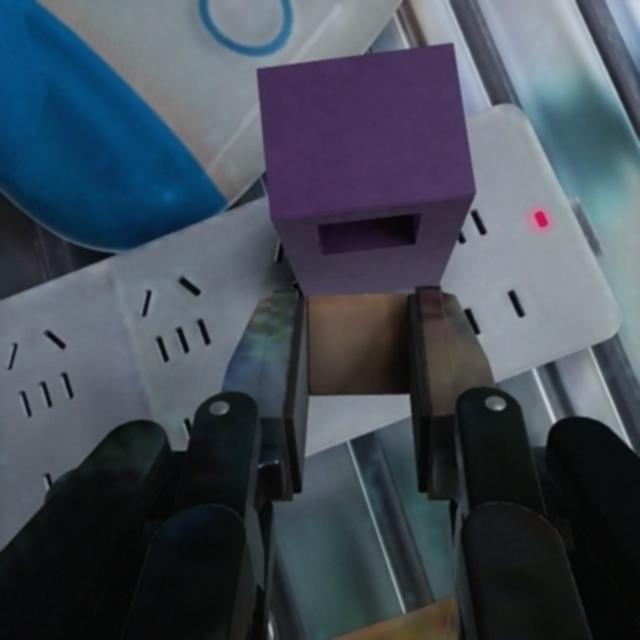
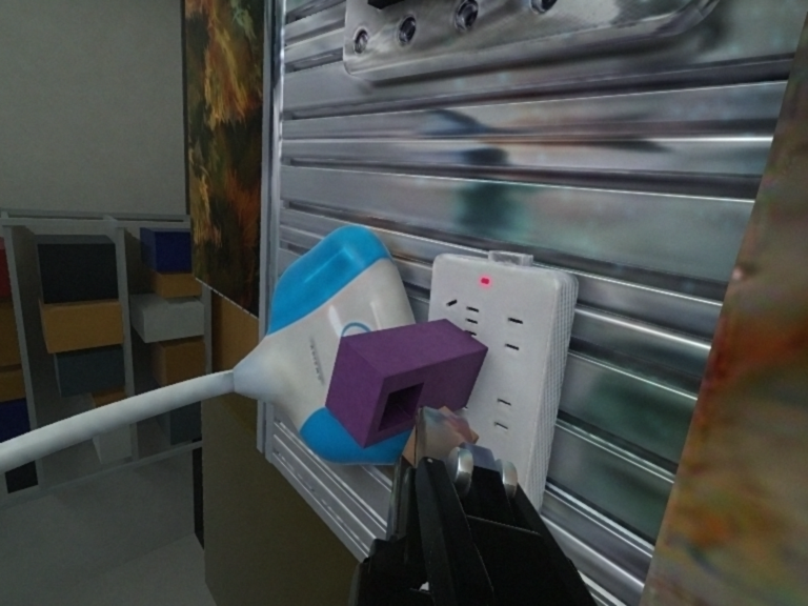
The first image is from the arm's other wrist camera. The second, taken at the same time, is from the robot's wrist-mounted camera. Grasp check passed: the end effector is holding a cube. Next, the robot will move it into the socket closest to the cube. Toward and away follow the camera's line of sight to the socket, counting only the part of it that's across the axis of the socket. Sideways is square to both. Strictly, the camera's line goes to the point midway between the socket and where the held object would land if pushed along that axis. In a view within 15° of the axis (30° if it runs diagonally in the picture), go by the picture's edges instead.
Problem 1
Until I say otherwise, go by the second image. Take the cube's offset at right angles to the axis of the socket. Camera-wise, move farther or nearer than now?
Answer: Nearer
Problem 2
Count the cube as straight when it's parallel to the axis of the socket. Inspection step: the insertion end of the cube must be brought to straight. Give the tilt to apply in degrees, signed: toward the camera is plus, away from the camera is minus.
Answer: -8°
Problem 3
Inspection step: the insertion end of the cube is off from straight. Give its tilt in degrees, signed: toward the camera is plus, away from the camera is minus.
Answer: 8°
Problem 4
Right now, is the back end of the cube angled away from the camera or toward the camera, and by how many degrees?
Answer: Away from the camera, 8 degrees
